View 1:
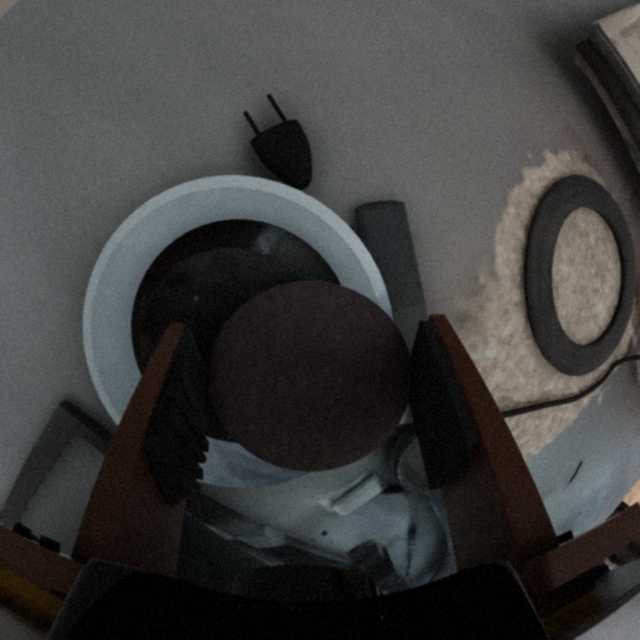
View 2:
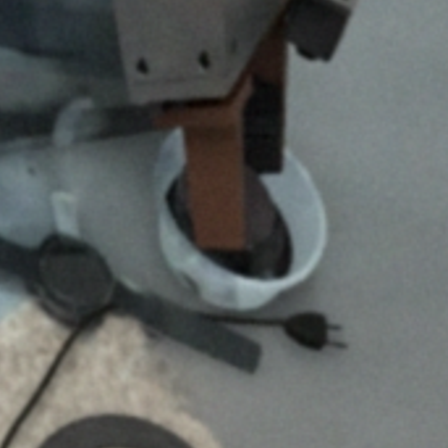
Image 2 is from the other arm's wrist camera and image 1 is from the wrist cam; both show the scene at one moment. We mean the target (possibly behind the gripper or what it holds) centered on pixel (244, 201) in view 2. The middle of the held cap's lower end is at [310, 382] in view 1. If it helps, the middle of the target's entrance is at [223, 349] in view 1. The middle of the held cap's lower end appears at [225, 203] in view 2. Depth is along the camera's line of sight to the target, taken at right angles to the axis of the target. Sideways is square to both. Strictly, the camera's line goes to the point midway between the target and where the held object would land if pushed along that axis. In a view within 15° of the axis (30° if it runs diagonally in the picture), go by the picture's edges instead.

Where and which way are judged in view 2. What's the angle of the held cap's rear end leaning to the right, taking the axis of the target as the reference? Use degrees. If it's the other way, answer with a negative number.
0

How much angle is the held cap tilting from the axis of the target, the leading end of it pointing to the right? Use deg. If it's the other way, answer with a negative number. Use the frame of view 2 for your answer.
0

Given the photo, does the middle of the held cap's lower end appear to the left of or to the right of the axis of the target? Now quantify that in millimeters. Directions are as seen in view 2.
9.3 mm left

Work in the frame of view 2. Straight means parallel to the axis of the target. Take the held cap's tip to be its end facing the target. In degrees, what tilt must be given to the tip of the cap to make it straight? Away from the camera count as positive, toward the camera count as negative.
+4°

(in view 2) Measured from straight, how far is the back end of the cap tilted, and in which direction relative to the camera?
4°, away from the camera

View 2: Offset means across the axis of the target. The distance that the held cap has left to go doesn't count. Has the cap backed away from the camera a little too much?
No

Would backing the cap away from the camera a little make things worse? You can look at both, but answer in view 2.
No

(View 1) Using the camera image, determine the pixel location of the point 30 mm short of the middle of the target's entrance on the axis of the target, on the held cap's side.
[198, 381]

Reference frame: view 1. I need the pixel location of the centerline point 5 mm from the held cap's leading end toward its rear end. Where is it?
[310, 389]

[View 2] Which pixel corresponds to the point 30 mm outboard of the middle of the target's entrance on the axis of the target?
[268, 147]

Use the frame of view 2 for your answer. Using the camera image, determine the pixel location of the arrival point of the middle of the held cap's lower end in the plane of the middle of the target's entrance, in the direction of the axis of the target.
[216, 225]

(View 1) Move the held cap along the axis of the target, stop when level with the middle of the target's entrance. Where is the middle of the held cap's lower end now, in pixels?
[307, 368]

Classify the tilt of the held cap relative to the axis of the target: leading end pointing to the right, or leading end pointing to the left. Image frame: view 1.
right
